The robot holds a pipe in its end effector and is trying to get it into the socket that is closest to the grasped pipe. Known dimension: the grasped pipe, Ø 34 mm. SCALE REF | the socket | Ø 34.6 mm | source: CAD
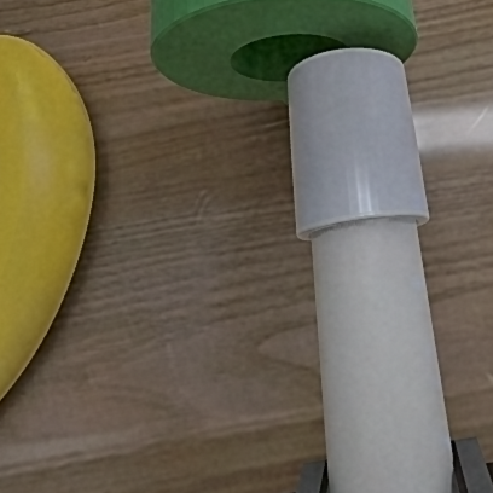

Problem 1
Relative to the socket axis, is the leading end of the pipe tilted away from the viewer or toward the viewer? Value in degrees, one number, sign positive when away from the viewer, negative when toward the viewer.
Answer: 5
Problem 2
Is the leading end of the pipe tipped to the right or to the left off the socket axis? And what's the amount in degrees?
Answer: 1° right
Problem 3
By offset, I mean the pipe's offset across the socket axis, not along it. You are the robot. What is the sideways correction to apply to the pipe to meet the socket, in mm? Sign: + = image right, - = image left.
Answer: -15.2 mm
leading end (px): (346, 75)
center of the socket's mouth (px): (291, 60)
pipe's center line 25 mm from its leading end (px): (355, 158)
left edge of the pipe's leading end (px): (287, 81)
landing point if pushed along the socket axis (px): (343, 54)
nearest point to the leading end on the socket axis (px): (293, 82)
